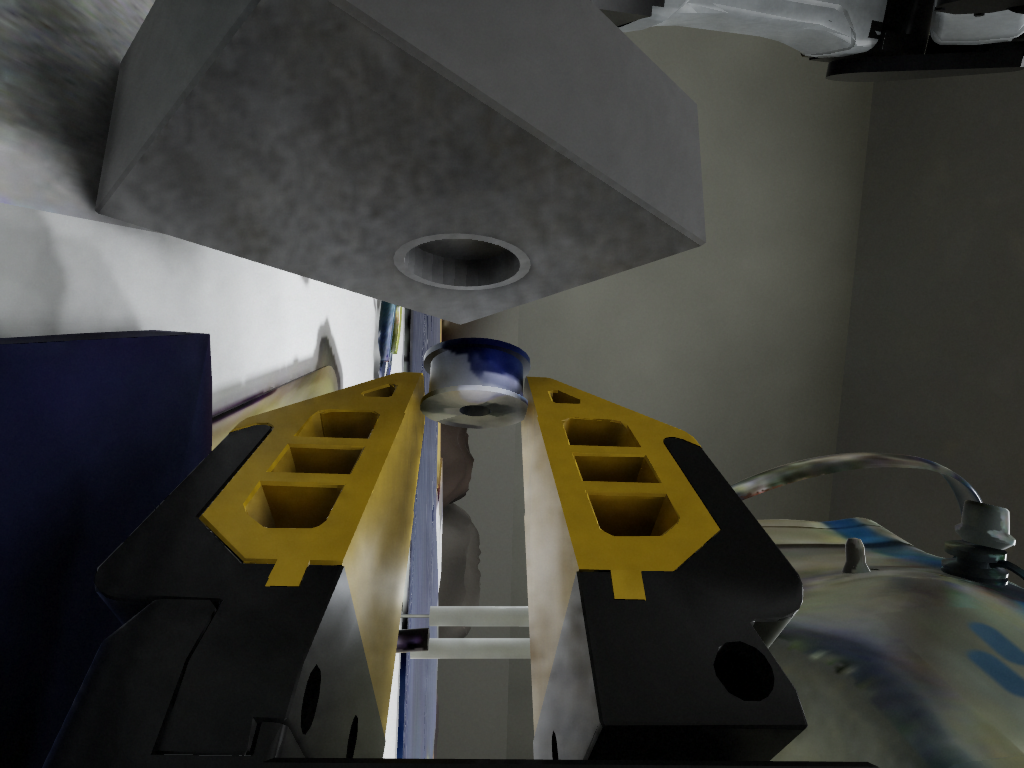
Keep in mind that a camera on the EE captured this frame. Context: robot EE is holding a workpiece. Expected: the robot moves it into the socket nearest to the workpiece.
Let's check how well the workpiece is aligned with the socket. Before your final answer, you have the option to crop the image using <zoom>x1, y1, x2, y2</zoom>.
<zoom>320, 220, 640, 540</zoom>
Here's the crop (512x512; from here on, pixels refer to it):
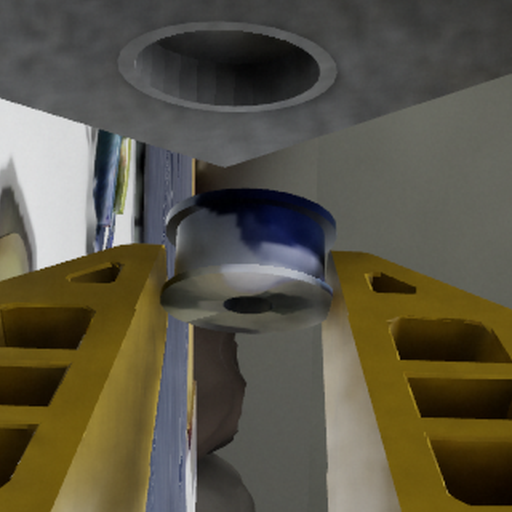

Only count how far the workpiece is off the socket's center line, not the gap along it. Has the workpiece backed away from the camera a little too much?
Yes

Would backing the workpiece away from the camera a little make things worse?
Yes

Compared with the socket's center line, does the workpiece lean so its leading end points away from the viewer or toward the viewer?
away

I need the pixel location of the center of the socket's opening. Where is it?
(228, 71)

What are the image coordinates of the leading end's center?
(251, 227)

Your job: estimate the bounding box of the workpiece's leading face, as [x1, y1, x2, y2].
[166, 187, 336, 260]

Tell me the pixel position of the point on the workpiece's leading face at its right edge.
(336, 230)

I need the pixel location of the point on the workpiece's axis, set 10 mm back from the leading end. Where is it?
(248, 299)

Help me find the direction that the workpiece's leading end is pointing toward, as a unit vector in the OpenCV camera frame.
[0.01, -0.92, 0.39]

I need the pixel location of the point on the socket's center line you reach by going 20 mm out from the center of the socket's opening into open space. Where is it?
(223, 221)

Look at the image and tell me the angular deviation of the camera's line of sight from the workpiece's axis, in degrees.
65

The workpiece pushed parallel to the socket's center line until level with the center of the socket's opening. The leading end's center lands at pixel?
(254, 87)
